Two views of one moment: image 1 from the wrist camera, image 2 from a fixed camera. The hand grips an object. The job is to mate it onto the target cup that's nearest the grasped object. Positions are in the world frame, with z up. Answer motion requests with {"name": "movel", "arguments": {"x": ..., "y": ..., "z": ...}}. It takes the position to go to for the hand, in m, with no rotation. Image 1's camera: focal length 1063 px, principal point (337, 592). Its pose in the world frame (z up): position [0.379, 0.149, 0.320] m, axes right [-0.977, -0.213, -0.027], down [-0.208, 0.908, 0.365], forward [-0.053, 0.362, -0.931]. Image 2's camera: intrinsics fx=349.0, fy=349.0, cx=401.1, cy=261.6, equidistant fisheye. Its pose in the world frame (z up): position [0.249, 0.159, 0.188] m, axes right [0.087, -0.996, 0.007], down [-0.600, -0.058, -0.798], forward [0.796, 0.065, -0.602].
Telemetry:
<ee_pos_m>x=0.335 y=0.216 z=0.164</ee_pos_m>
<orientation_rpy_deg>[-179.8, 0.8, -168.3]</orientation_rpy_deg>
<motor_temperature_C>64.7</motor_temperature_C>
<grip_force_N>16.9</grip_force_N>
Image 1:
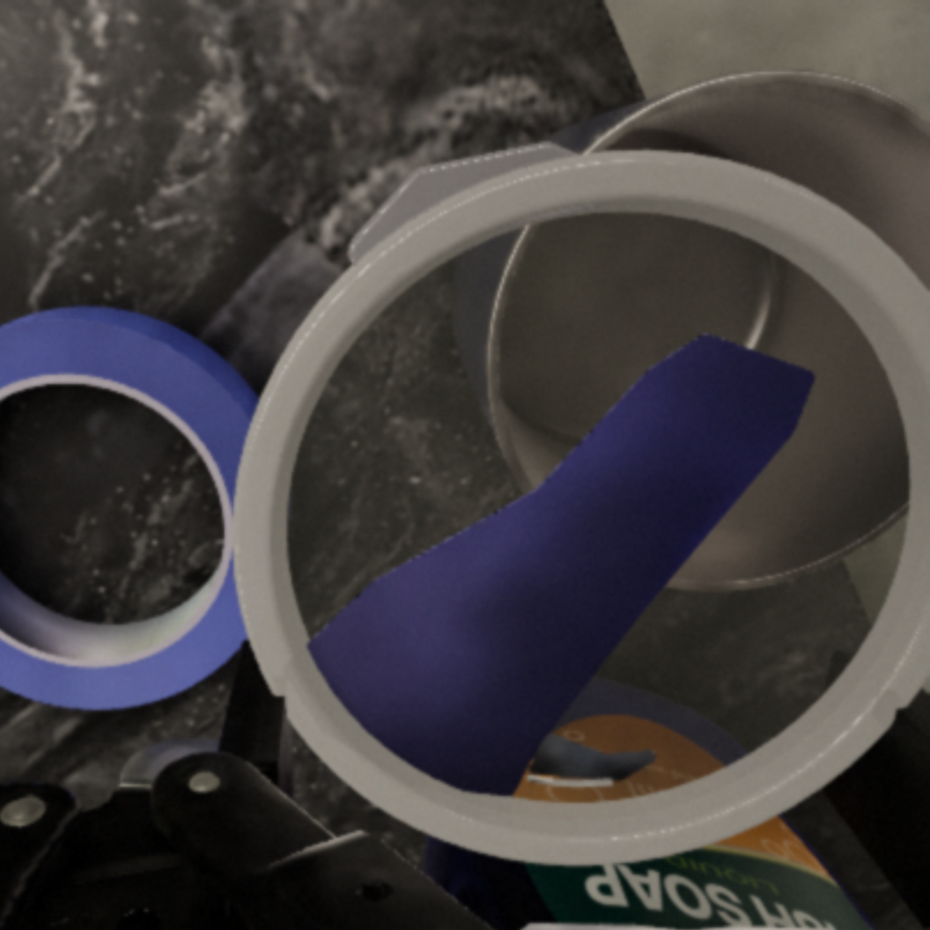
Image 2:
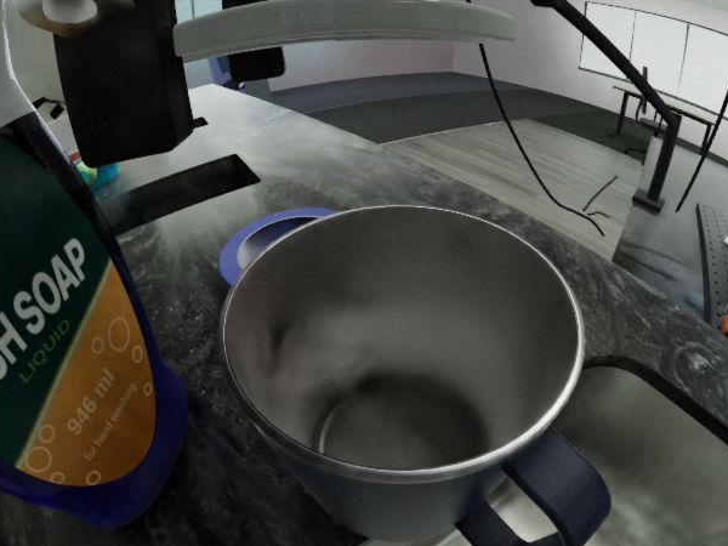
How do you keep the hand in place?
{"name": "movel", "arguments": {"x": 0.335, "y": 0.216, "z": 0.164}}
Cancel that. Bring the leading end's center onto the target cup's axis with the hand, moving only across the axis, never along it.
{"name": "movel", "arguments": {"x": 0.303, "y": 0.192, "z": 0.164}}
